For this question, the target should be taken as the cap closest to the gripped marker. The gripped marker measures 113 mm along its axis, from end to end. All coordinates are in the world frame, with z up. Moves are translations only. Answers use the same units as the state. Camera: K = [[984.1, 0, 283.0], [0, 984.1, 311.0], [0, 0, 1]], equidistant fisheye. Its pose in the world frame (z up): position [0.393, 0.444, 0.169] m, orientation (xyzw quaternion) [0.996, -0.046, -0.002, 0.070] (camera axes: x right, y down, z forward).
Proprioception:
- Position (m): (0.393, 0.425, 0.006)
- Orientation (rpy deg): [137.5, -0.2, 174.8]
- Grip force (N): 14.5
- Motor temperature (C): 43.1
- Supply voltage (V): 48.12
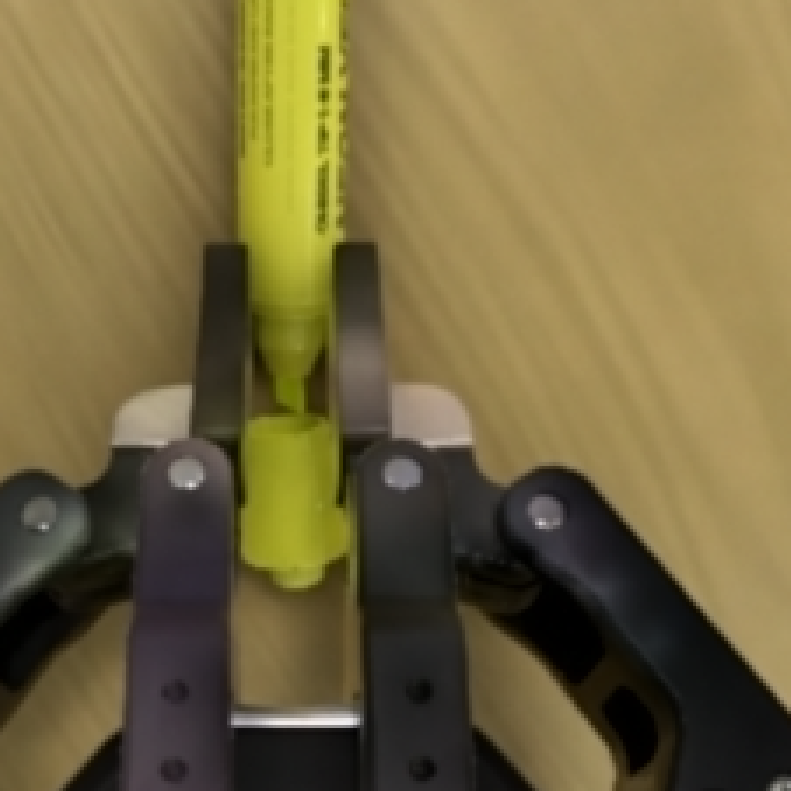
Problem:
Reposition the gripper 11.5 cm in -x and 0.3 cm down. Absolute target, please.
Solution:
(0.278, 0.425, 0.003)
